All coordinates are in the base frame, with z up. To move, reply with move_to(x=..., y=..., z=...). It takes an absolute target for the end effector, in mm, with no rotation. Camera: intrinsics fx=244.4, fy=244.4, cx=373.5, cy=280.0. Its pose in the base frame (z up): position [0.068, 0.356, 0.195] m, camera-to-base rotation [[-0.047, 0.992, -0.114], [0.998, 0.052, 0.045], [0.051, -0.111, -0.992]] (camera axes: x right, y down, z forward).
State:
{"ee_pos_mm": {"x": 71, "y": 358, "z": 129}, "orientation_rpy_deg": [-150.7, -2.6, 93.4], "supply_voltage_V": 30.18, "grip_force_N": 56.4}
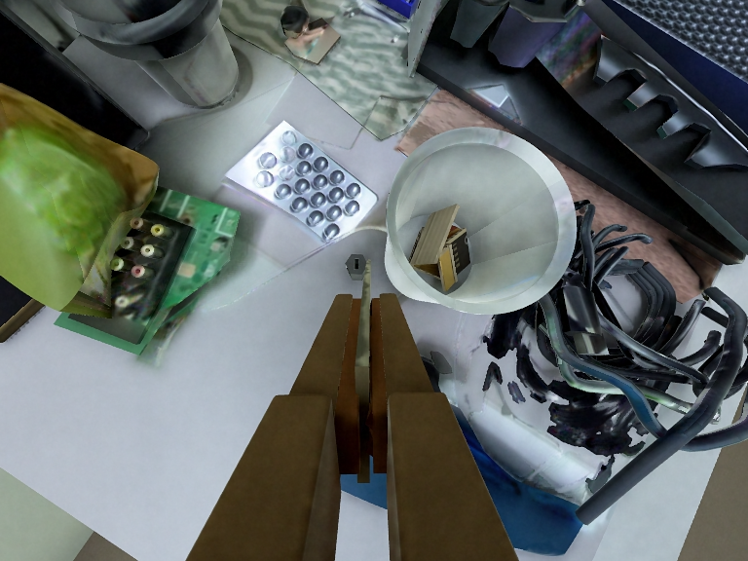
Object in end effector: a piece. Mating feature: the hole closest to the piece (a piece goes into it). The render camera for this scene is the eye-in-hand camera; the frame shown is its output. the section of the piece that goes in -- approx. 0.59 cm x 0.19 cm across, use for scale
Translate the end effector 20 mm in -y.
move_to(x=71, y=338, z=129)

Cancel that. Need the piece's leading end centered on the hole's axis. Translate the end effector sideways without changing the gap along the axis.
move_to(x=70, y=350, z=129)
